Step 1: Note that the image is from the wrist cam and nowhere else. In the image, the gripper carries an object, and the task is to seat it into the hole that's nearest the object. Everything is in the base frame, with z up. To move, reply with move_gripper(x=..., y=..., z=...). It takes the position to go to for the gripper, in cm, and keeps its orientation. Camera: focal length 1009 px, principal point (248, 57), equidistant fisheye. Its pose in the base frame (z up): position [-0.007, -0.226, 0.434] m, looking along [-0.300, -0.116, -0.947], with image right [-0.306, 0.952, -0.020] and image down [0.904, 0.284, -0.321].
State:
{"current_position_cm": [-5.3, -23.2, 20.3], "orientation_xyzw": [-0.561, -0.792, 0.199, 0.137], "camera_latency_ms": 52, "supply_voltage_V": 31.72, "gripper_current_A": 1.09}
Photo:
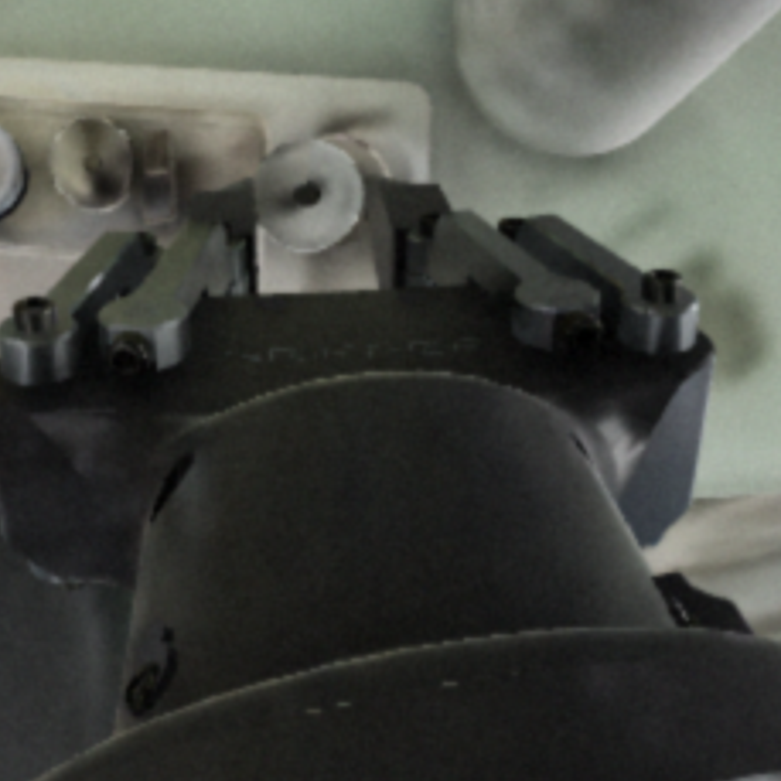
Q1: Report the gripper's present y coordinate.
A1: -23.2 cm
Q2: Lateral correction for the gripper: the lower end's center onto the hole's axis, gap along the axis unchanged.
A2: move_gripper(x=-5.8, y=-22.6, z=20.3)
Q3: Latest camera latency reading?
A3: 52 ms
